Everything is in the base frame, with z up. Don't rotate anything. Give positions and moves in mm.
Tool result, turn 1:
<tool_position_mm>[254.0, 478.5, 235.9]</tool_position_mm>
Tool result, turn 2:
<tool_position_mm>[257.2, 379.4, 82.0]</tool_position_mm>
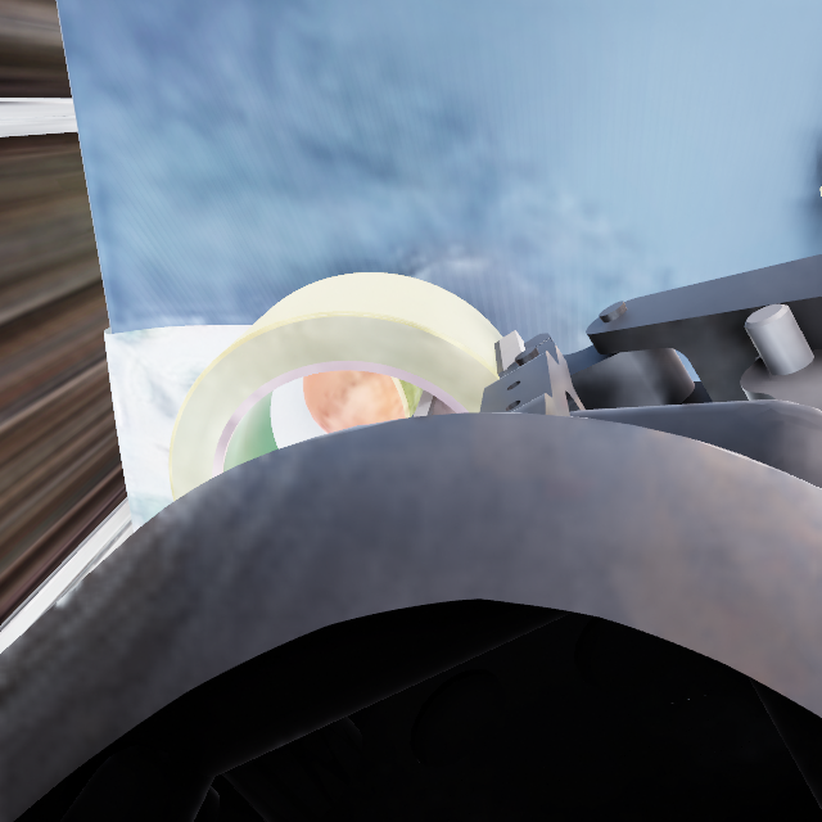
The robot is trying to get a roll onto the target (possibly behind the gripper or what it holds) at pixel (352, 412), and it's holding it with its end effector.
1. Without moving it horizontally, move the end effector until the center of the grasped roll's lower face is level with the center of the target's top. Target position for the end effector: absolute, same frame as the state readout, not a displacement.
[257.2, 379.4, 74.6]
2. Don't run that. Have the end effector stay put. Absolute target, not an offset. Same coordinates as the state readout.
[257.2, 379.4, 82.0]
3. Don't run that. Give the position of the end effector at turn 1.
[254.0, 478.5, 235.9]
